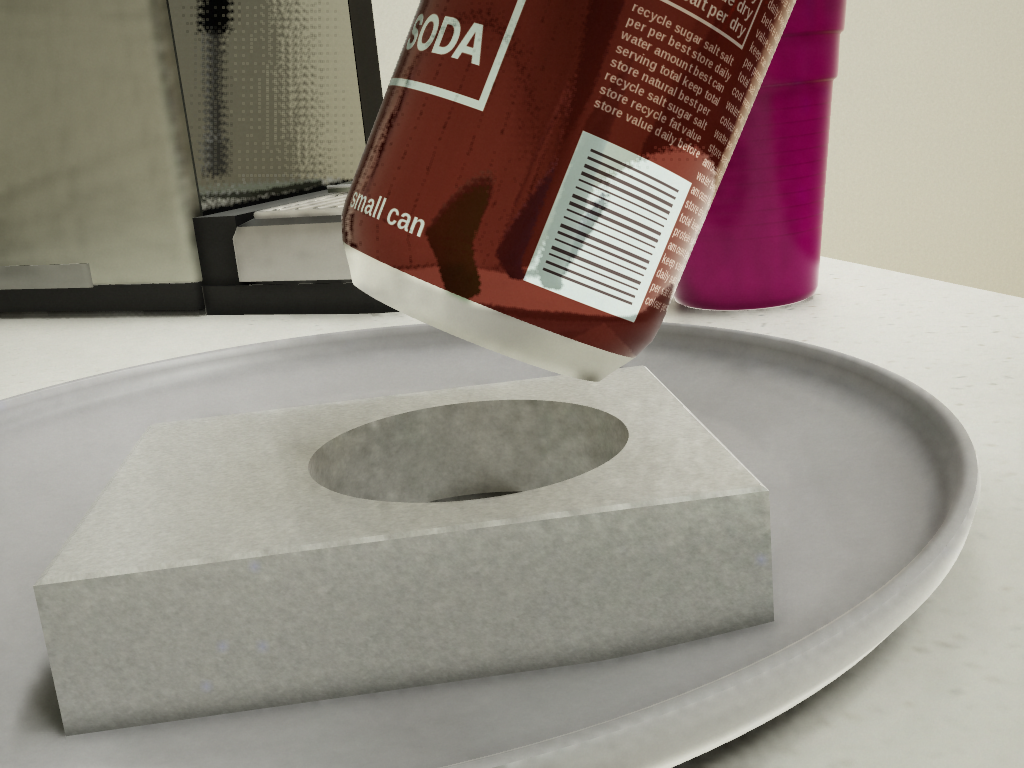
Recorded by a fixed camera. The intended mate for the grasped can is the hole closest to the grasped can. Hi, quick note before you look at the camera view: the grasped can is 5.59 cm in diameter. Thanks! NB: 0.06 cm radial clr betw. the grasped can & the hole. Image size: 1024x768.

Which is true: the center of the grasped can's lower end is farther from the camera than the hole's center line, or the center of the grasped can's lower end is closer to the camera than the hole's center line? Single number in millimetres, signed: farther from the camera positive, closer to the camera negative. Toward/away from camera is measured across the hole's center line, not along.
-7.3

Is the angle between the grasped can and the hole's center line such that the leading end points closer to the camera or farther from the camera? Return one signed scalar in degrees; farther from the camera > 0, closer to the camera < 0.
-6

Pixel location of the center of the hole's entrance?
(468, 444)

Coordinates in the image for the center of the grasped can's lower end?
(476, 332)

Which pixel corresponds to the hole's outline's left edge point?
(309, 461)

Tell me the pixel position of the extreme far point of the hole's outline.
(465, 402)

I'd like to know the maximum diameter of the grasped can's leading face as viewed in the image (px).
276 px

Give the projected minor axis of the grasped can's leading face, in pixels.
24 px

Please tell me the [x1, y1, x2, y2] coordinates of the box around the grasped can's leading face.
[347, 280, 603, 385]

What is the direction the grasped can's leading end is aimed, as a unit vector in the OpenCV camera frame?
[-0.37, 0.92, 0.12]

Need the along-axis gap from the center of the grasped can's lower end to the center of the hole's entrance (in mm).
21.8 mm

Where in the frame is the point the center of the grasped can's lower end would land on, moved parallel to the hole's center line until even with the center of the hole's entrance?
(489, 454)
